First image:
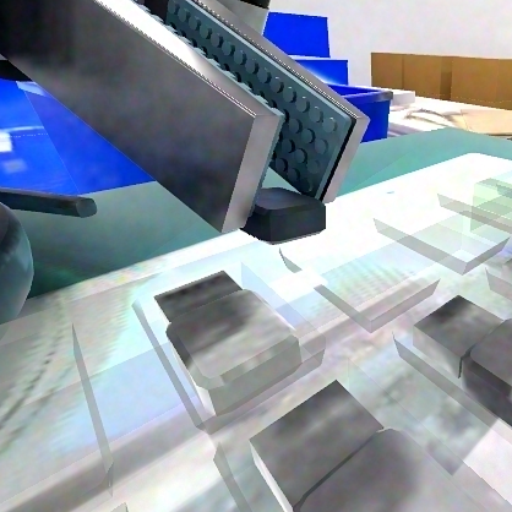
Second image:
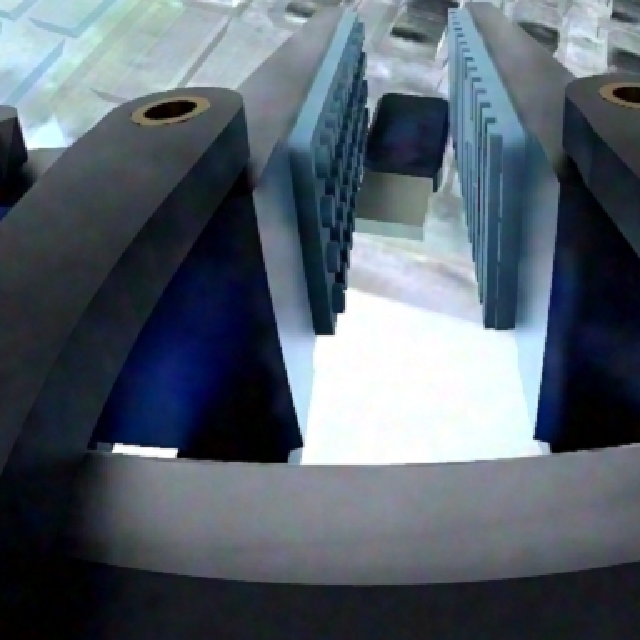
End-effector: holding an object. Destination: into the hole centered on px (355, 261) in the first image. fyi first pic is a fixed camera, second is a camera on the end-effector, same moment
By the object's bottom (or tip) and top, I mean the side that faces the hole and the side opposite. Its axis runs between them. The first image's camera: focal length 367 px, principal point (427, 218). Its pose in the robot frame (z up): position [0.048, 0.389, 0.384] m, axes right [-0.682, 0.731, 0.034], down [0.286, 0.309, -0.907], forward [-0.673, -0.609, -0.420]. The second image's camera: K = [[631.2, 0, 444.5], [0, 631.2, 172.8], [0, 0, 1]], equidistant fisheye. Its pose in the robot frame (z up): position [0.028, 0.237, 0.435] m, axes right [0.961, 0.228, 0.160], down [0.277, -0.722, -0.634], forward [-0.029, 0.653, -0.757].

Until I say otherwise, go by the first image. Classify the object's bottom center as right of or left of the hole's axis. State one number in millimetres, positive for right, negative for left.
-18

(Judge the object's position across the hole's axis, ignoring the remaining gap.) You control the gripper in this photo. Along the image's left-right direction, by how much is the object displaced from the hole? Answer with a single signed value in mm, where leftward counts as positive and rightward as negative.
+18 mm

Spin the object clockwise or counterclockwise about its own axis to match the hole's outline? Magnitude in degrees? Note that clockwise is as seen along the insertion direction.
clockwise, 5°

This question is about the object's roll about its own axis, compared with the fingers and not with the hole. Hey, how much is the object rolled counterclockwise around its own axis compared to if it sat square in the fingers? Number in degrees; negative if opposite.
-11

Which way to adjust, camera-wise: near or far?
Near.

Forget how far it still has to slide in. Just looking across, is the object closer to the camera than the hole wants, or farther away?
farther away

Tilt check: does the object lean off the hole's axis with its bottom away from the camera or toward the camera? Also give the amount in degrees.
toward, 7°

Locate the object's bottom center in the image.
(263, 223)

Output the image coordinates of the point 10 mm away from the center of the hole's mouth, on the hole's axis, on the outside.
(353, 220)

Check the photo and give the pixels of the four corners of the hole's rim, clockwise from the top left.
(274, 248), (345, 223), (444, 276), (370, 320)

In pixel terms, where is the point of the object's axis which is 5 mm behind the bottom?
(263, 202)

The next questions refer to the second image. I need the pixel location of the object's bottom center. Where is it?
(404, 174)

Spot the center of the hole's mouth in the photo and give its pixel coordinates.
(382, 108)

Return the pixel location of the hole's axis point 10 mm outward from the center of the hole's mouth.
(386, 73)

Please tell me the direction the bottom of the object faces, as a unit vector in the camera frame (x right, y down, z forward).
[-0.01, 0.62, 0.79]

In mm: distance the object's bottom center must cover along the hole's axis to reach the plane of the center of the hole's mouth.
5 mm

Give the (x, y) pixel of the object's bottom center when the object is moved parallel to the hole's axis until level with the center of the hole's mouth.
(401, 192)

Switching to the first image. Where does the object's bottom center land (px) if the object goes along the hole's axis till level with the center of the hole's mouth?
(267, 244)

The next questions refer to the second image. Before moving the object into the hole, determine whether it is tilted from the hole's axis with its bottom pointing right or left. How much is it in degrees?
right, 9°

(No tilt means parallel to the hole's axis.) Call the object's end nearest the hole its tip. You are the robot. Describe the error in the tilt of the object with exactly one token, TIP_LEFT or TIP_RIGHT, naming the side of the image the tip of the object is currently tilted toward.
TIP_RIGHT

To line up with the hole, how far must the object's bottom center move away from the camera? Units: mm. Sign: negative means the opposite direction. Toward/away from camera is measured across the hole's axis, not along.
+22

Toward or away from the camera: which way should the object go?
Away from the camera
